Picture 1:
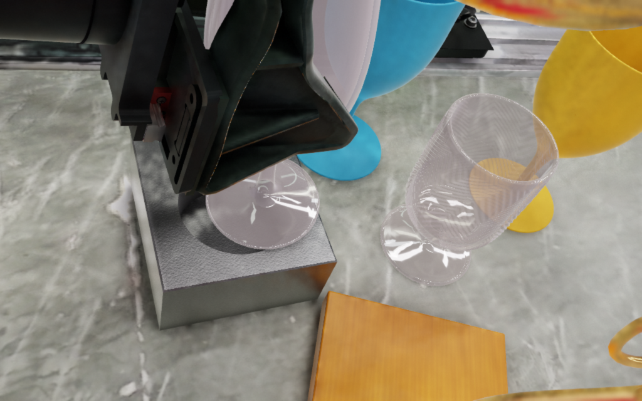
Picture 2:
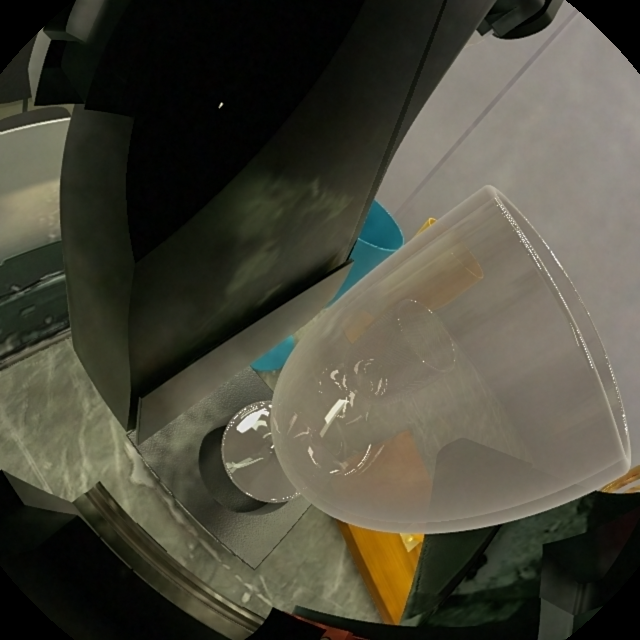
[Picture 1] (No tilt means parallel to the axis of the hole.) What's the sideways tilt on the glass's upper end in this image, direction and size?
Left, 4°
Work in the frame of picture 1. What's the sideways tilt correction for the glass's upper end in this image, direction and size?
Right, 4°
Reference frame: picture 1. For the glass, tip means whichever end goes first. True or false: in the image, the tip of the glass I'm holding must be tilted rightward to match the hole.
False
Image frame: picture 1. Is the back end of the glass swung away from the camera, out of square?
No
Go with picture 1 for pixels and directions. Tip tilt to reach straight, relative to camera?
3° toward the camera.
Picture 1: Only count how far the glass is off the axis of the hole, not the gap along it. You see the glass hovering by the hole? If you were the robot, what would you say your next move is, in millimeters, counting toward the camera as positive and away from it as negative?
+3 mm
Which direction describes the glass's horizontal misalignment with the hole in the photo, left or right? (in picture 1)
Right
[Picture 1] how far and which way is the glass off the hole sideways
14 mm right
